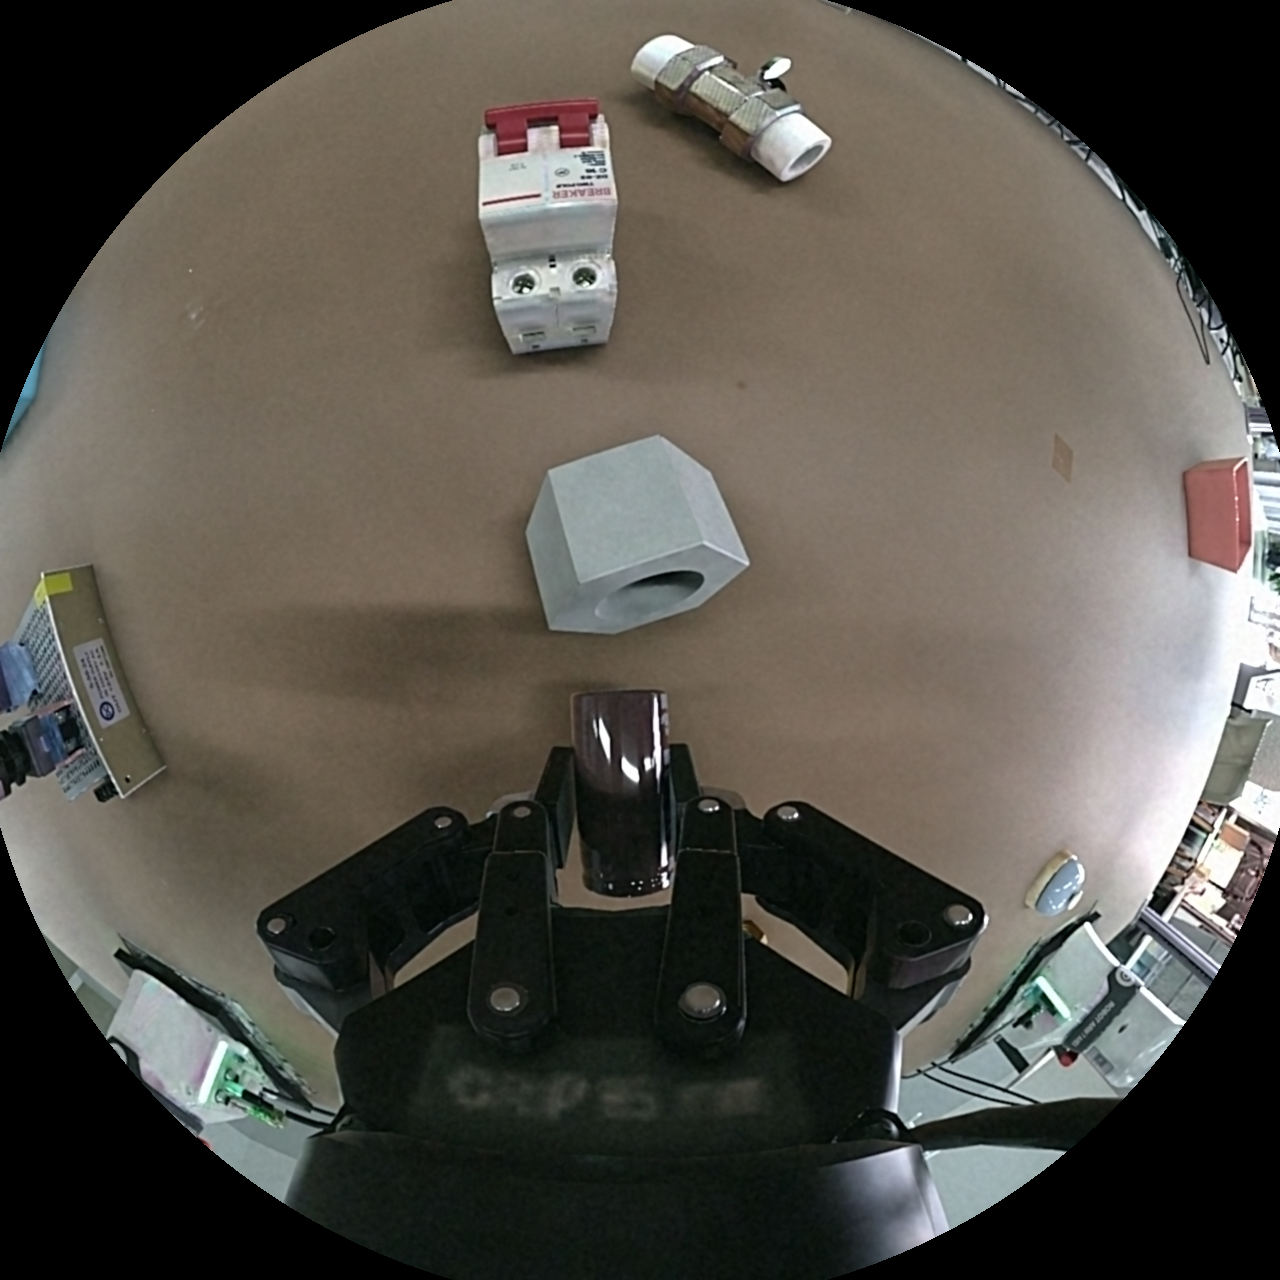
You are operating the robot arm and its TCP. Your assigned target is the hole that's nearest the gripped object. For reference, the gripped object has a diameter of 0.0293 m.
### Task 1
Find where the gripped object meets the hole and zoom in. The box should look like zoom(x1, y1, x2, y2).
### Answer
zoom(330, 500, 840, 1010)
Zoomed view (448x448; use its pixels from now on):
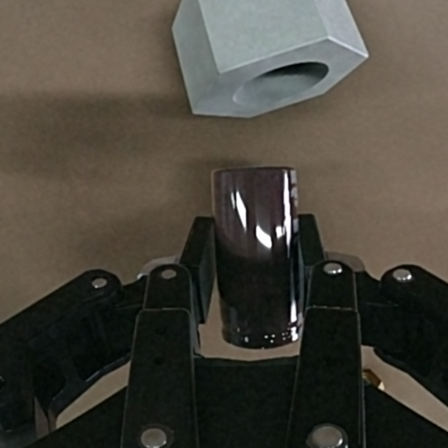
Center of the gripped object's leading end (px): (253, 168)
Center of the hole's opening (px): (281, 85)
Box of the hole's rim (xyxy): [232, 61, 329, 105]
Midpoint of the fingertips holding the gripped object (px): (258, 242)
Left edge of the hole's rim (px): (233, 100)
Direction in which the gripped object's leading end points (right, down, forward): [-0.05, -0.99, 0.16]
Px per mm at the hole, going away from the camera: 1.0
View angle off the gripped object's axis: 87°
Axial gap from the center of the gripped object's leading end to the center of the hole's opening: 18.9 mm
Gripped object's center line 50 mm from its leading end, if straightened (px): (296, 305)
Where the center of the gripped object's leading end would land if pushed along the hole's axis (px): (238, 118)
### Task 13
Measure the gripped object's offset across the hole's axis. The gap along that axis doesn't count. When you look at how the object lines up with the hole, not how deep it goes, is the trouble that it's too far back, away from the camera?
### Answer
Yes
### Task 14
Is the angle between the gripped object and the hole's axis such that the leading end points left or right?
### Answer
Right
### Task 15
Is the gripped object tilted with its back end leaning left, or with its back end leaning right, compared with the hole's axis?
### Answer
Left
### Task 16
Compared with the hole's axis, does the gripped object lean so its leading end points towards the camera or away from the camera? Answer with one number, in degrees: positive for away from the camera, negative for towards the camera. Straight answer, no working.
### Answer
-4
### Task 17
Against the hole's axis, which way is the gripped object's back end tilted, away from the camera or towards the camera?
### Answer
Away
